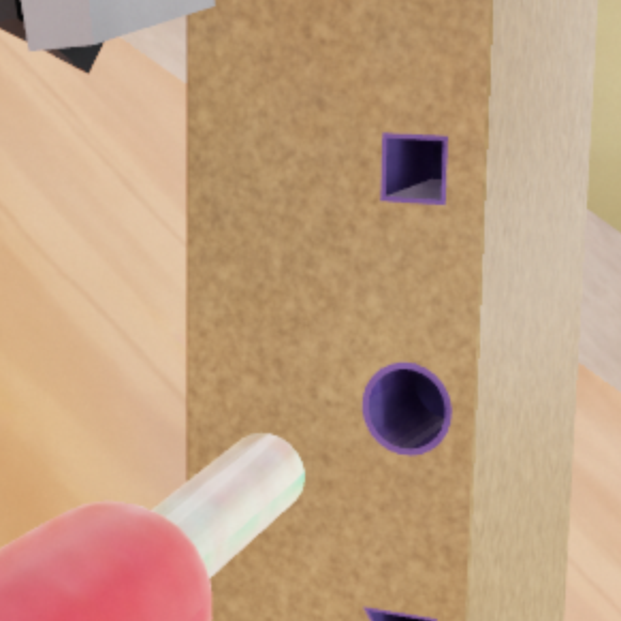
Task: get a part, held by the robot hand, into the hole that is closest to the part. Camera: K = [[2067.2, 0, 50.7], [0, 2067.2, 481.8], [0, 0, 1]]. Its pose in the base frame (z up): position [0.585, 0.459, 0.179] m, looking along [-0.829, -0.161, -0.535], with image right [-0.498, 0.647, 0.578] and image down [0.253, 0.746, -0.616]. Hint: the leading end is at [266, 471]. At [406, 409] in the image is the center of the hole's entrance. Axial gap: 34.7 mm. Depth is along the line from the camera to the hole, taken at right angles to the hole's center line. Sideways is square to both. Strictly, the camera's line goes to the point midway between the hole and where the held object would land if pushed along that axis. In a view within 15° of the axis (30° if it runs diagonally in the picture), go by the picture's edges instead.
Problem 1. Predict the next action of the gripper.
Tilt the part's rear end 4° up in the image, pivoting on its leading end. Move the part 2 mm down in the image. Then guide it straight in.
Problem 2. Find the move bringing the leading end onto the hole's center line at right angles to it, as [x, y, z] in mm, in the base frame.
[0.0, 2.0, -0.6]
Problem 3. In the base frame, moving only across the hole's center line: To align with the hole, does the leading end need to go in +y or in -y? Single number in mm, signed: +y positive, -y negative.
2
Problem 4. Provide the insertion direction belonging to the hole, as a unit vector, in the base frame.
[-1.00, 0.00, 0.00]
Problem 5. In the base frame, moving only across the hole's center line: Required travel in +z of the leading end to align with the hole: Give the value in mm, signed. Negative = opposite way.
-1
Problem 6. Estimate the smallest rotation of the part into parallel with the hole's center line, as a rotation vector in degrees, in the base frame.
[0, 1, -4]
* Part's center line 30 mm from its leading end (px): [138, 576]
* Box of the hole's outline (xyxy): [368, 369, 445, 449]
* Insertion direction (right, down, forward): [0.50, -0.25, 0.83]
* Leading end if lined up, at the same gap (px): [276, 491]
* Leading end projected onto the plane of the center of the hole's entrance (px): [397, 392]
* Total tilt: 4°
